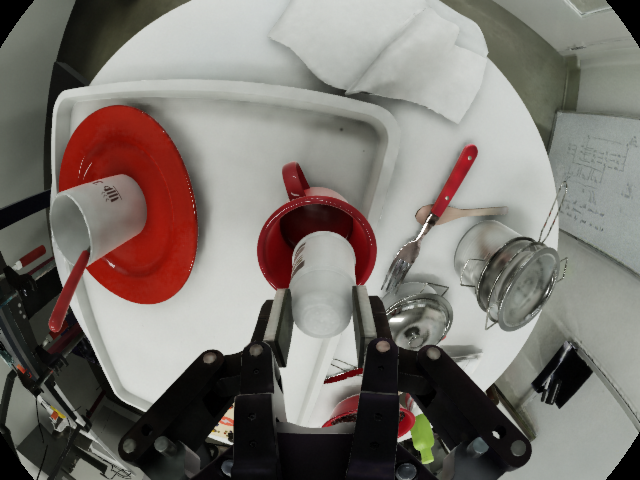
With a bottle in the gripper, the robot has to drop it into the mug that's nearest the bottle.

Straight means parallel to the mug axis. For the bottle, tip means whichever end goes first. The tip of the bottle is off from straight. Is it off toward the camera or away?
away
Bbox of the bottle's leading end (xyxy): [292, 230, 355, 287]

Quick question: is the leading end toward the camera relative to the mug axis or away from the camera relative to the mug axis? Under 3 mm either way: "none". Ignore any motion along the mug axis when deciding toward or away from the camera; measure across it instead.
none
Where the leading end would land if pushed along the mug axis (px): [323, 256]
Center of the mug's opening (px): [317, 257]
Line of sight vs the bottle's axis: 24 deg
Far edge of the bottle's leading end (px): [323, 288]
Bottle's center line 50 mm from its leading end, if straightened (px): [324, 300]
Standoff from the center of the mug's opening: 6.6 mm

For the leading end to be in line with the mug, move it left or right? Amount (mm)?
Left, 4.9 mm
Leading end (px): [323, 260]
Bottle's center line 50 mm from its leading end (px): [322, 298]
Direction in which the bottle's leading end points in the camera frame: [0.03, -0.34, 0.94]
